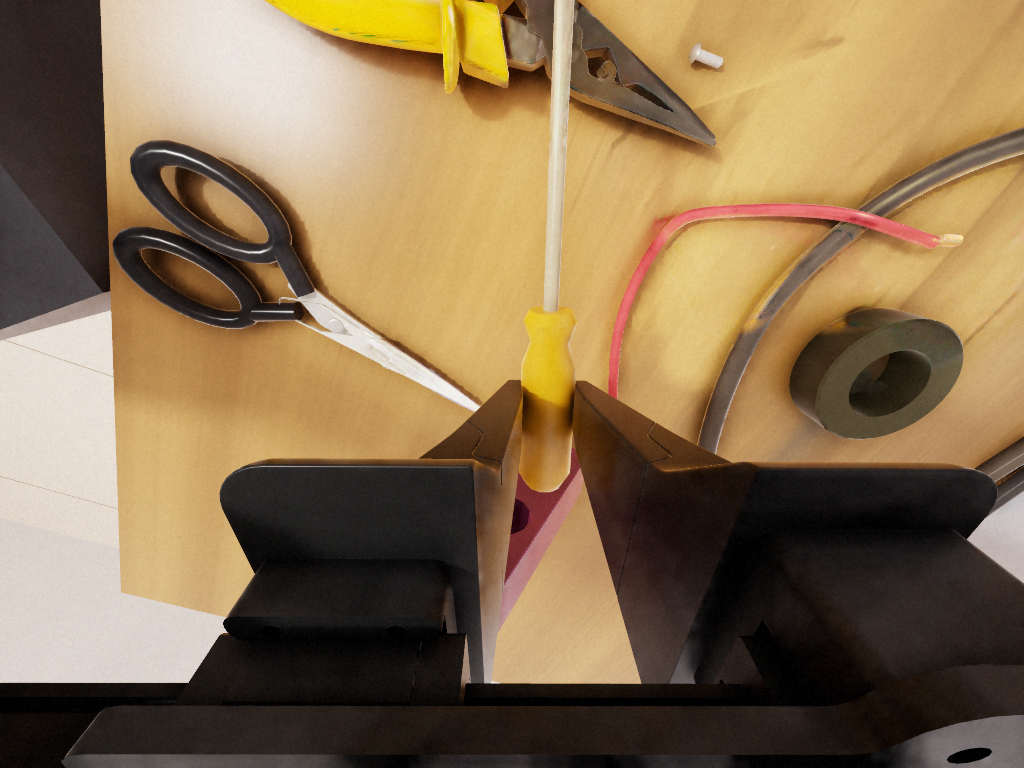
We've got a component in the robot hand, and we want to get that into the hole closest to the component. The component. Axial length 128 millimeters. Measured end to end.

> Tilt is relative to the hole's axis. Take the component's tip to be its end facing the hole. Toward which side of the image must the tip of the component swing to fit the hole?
Left

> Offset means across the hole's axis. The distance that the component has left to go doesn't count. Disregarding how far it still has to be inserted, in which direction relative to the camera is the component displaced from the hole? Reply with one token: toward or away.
toward

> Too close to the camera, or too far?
Too close.

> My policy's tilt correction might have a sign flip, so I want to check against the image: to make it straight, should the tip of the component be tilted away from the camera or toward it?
The tip should be tilted away from the camera.

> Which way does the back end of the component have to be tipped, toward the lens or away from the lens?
Toward the lens

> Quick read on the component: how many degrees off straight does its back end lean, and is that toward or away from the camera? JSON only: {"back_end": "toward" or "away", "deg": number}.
{"back_end": "away", "deg": 3}

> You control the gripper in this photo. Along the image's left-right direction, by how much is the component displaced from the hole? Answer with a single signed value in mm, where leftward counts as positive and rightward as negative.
-11.9 mm

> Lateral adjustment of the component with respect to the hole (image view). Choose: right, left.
Left

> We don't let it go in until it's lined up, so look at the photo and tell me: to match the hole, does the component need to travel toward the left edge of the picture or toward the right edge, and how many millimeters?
Toward the left edge, 11.9 mm
